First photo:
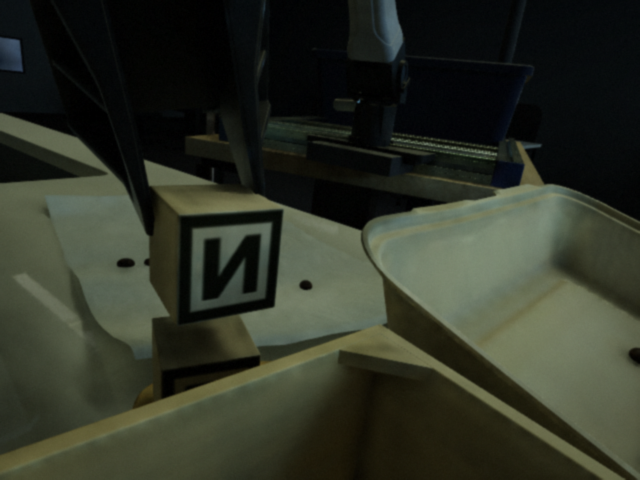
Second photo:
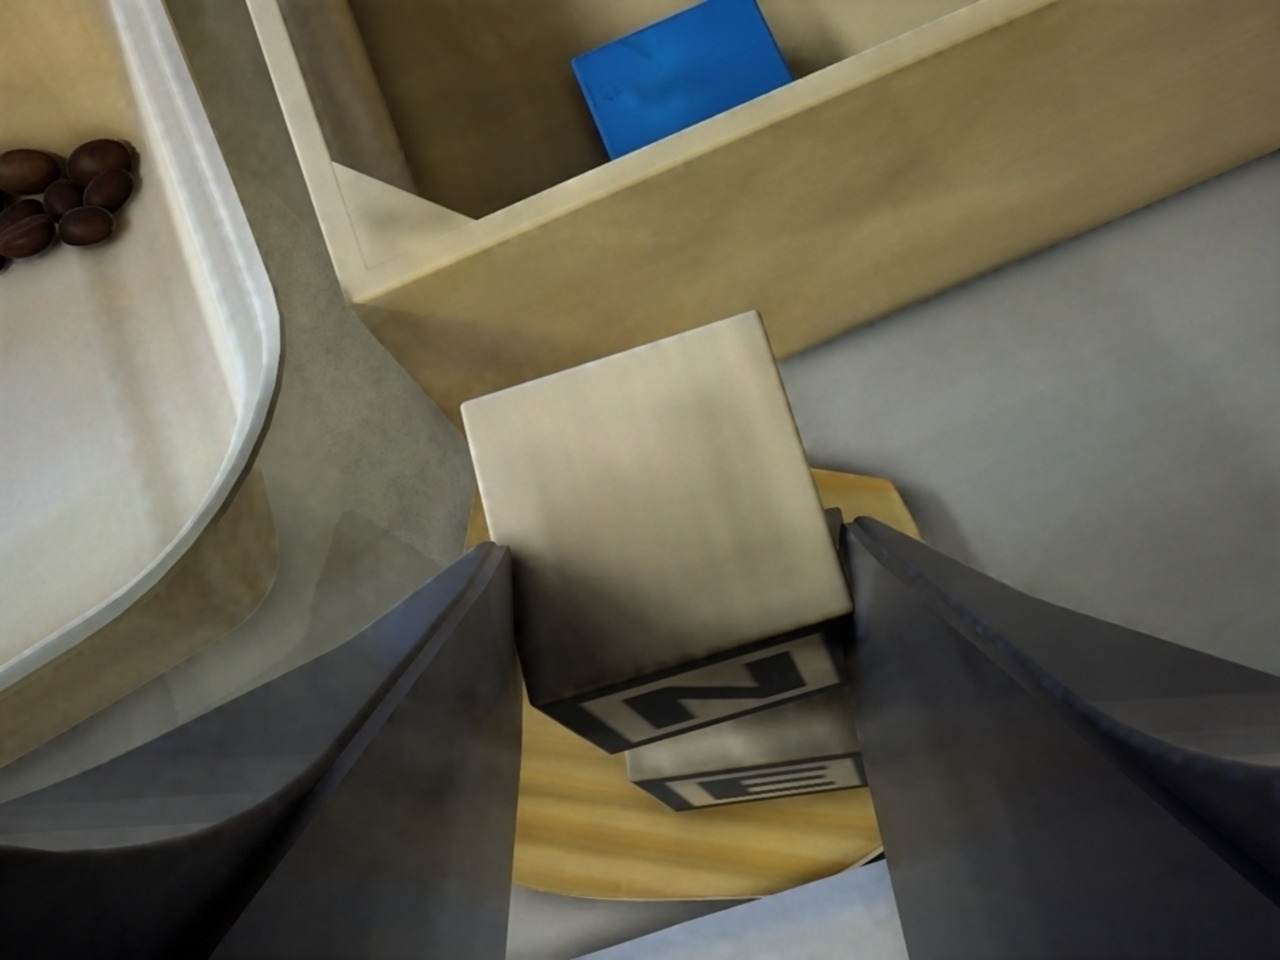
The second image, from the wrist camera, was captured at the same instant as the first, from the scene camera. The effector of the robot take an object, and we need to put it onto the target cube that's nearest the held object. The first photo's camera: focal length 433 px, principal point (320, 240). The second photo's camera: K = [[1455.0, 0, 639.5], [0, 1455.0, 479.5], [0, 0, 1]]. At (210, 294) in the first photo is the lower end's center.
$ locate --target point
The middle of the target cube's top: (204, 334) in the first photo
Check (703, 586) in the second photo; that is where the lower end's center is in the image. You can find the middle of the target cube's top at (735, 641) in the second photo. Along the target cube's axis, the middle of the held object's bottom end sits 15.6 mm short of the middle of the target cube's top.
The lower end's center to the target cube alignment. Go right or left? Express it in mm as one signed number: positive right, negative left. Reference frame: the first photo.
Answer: -1.5
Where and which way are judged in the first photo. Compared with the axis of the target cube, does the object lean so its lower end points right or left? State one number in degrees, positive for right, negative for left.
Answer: 0
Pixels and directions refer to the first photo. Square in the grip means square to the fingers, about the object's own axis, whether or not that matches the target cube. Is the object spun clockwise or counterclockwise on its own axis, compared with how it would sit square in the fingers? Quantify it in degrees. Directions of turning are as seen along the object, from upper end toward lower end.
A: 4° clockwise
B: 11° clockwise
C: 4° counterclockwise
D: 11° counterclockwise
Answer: D
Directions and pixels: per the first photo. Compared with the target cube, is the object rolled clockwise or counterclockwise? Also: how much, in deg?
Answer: Counterclockwise, 8°
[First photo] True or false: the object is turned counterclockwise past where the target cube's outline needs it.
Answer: True
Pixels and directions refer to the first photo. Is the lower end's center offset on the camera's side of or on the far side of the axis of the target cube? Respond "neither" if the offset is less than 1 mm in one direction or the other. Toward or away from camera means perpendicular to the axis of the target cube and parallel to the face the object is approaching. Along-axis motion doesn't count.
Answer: Camera's side
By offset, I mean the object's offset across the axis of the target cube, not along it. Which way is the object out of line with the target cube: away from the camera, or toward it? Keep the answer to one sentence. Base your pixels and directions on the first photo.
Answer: It is out of line toward the camera.
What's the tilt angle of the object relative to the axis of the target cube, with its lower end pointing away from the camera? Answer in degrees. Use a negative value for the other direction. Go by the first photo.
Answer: 0
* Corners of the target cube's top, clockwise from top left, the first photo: (151, 317), (237, 308), (261, 353), (160, 369)
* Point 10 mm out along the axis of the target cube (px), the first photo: (205, 306)
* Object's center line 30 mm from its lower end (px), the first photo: (213, 198)
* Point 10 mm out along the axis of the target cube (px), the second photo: (722, 622)
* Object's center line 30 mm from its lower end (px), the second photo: (652, 502)
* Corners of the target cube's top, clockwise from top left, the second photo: (600, 543), (841, 503), (881, 749), (625, 784)
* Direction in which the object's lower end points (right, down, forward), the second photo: [0.19, 0.32, 0.93]
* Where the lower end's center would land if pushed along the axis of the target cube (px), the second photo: (723, 619)
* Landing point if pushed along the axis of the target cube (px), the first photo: (208, 339)
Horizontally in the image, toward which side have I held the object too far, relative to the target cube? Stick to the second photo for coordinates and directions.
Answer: The left.
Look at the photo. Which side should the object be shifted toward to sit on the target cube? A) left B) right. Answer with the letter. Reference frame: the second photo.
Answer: B
